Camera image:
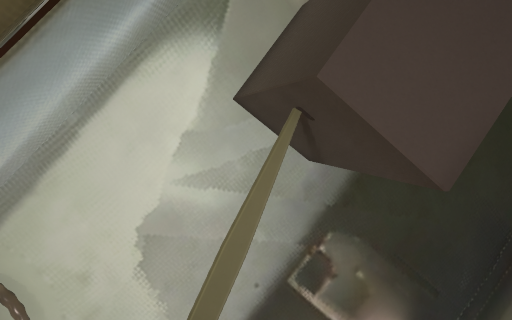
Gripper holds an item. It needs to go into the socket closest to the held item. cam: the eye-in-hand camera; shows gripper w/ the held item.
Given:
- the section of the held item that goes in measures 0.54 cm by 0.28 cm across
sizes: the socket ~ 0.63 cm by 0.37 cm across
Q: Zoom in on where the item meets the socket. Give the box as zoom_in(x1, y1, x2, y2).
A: zoom_in(200, 70, 330, 200)
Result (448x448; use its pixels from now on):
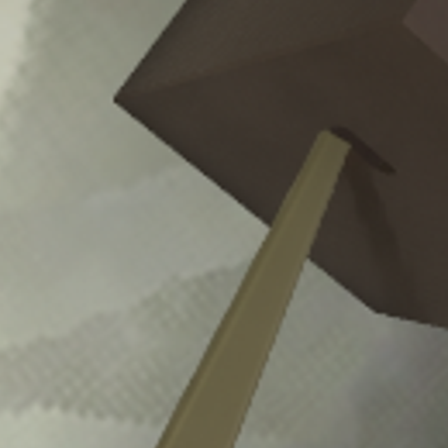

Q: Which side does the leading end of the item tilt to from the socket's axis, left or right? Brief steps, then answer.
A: Leading end at (335, 138)
20 mm back along its center line: (233, 363)
If it were straight, that would be at (190, 338)
The difference has a component of 49.4 px right
At about 12.65 px/mm, that's 49.4 / 12.65 = 3.9 mm
Its back end leans asin(3.9 / 20) = 11° that way, so its leading end points left
So: Left

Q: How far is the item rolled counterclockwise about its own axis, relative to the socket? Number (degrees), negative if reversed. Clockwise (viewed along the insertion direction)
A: 5

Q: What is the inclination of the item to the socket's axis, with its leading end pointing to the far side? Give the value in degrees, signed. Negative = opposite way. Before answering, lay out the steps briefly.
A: If it were straight, the item would be seen about 75° from end-on
It's seen about 74° from end-on
Its back end leans 75 - 74 = 1° to the near side, so its leading end points to the far side
So: 1

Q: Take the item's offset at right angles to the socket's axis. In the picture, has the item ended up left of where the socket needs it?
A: Yes

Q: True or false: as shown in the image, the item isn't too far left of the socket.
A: False

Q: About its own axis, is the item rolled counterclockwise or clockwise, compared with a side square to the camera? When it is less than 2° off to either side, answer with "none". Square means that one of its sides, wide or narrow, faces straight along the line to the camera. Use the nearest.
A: Clockwise

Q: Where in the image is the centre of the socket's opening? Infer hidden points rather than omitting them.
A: (363, 150)

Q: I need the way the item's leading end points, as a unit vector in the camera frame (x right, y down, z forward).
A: [0.41, -0.90, 0.11]

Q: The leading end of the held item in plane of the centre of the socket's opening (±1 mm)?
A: Yes

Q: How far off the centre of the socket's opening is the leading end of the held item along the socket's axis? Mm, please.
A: 0.9 mm

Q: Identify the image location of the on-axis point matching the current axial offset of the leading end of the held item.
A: (356, 159)

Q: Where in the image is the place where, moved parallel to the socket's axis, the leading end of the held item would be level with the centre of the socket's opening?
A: (341, 129)

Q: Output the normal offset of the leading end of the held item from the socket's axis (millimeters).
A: 2.8
